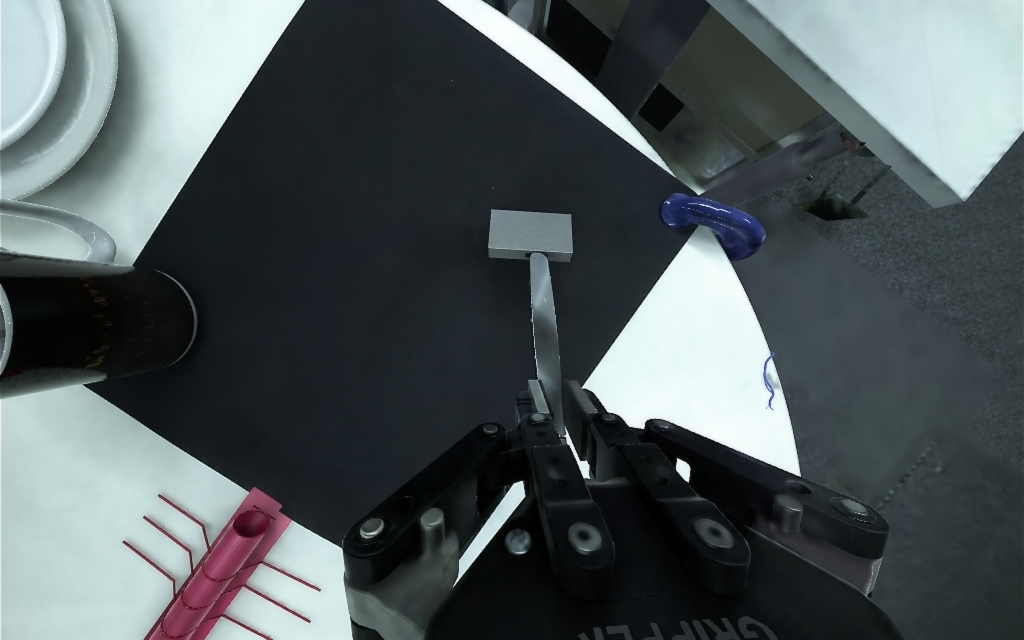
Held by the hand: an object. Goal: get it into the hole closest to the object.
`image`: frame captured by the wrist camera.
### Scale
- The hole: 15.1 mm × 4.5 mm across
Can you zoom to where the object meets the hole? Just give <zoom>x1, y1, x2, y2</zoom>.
<zoom>500, 230, 600, 330</zoom>
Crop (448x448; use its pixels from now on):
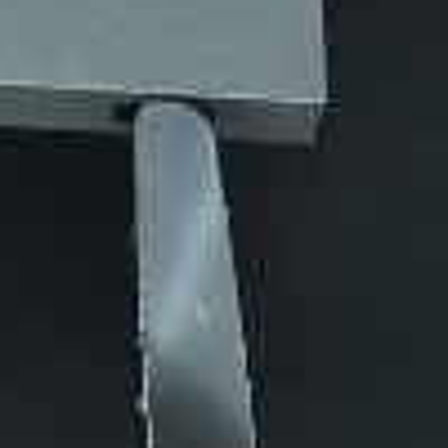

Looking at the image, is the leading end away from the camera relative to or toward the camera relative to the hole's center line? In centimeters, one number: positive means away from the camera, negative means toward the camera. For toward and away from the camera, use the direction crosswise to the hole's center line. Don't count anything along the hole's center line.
-0.44

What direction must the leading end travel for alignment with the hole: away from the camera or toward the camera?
Away

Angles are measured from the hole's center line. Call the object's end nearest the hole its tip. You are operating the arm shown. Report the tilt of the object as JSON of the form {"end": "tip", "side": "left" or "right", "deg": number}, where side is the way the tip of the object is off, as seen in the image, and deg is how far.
{"end": "tip", "side": "left", "deg": 4.6}

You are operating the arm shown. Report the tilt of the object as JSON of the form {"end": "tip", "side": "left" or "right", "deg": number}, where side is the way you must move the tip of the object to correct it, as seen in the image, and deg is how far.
{"end": "tip", "side": "right", "deg": 4.6}

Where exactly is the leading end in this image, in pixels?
(168,109)

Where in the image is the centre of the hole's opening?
(163,115)

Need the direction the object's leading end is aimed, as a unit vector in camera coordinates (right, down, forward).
[-0.04, -0.90, 0.43]

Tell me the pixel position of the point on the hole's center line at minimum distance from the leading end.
(163,126)

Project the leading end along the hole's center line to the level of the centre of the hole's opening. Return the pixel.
(168,97)

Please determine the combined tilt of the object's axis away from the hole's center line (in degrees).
4.8 degrees
